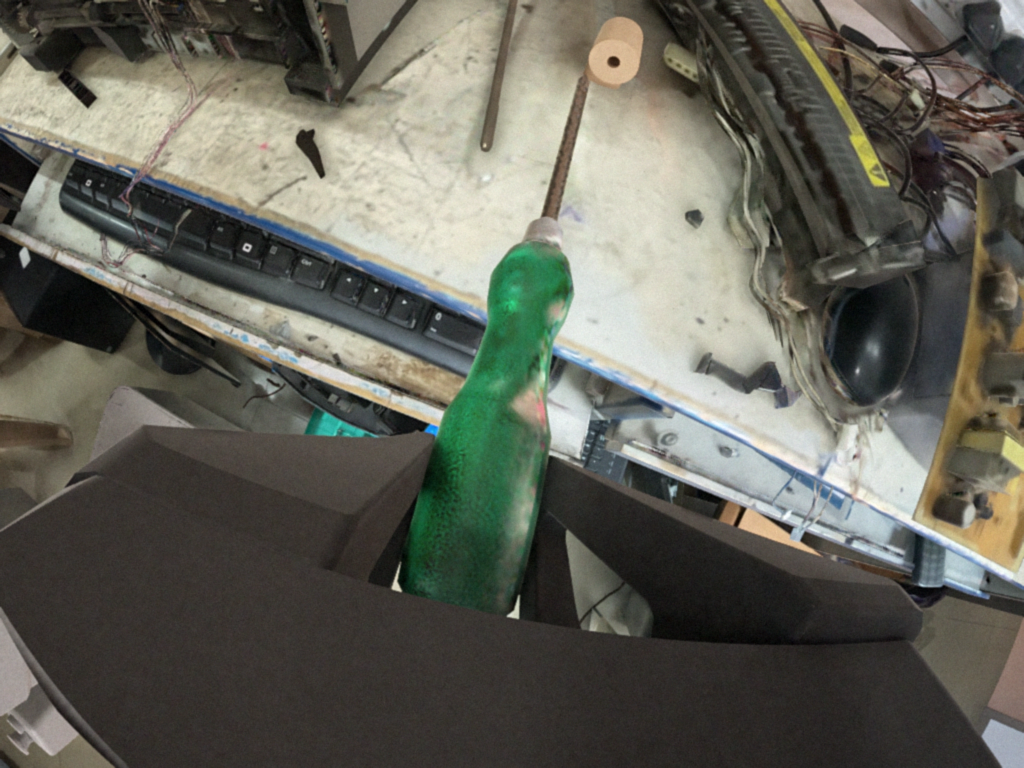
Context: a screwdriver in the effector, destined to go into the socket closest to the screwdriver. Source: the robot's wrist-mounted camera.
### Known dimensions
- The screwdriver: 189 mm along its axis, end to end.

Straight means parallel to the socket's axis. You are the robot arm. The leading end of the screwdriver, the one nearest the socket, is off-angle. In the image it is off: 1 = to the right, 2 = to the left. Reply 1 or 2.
2

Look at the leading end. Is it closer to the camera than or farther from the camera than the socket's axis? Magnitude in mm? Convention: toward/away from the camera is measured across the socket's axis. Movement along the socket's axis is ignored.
Farther, 3.4 mm

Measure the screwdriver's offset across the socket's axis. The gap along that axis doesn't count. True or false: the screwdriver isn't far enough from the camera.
False

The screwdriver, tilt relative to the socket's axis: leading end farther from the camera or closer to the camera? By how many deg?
Closer, 5.5°

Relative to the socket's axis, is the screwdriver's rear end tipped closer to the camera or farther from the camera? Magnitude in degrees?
Farther, 5.5°

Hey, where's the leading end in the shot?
[585, 75]

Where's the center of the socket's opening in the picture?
[613, 62]

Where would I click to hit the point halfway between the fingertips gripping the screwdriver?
[481, 471]

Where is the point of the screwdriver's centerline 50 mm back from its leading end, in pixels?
[568, 142]

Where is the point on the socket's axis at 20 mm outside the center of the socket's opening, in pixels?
[609, 77]

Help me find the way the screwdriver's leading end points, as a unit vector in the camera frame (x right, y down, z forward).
[0.21, -0.89, 0.41]

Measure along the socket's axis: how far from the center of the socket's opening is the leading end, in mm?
19.6 mm

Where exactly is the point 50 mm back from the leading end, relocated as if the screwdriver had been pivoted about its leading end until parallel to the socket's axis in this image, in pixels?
[562, 128]

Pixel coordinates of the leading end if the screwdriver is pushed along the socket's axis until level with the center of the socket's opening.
[591, 61]

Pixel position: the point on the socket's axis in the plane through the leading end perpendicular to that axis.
[609, 76]
